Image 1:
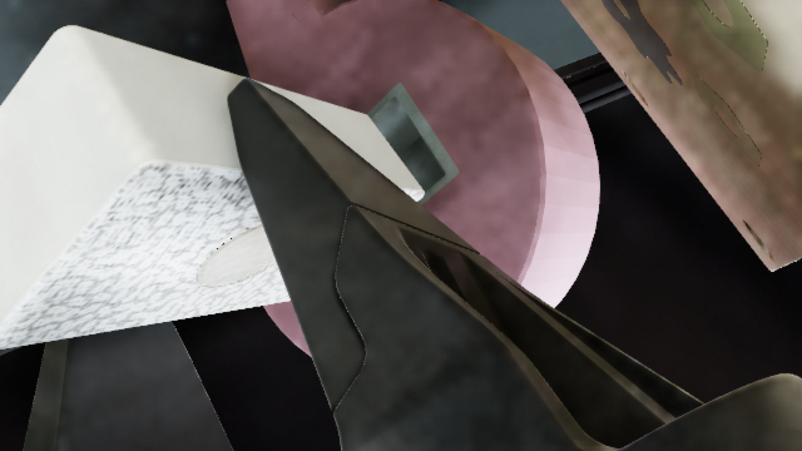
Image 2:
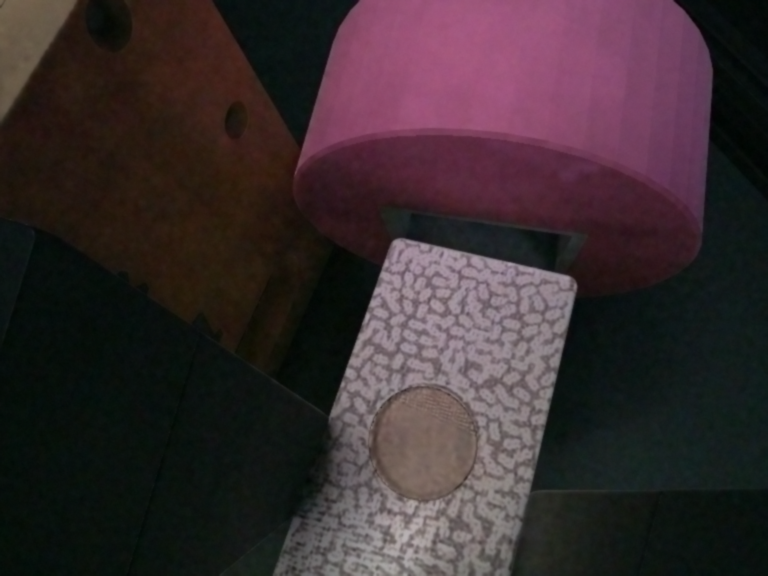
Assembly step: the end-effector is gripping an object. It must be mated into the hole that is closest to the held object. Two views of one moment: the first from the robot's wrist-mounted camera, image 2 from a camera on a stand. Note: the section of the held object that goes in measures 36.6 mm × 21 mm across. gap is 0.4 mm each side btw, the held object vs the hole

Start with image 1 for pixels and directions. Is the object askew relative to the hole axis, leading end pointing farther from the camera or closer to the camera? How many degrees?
farther, 7°
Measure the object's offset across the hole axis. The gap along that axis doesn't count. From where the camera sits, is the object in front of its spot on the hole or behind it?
in front
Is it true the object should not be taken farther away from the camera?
No
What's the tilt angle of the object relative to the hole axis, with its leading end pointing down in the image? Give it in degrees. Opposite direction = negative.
+1
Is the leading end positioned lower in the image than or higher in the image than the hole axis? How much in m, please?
lower, 0.005 m
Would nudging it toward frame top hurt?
No
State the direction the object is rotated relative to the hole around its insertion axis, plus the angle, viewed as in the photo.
counterclockwise, 3°
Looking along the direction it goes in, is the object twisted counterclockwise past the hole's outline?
Yes.
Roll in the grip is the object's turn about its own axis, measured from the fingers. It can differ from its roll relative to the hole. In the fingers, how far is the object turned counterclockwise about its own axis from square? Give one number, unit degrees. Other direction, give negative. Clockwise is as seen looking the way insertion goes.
+1
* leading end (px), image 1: [338, 209]
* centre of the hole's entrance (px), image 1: [362, 186]
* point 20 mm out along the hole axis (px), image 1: [301, 181]
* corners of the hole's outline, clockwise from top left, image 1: [290, 197], [395, 94], [446, 174], [330, 273]
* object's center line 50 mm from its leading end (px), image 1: [152, 200]
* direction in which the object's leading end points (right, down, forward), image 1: [0.45, 0.00, 0.90]
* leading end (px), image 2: [482, 275]
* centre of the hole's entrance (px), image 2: [477, 241]
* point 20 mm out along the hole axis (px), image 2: [461, 327]
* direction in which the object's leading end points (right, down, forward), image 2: [0.32, -0.90, 0.28]
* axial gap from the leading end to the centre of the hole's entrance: 0.009 m
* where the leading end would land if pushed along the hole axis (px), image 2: [489, 235]
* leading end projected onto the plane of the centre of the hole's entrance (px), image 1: [364, 210]
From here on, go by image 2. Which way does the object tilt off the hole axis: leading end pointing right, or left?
right
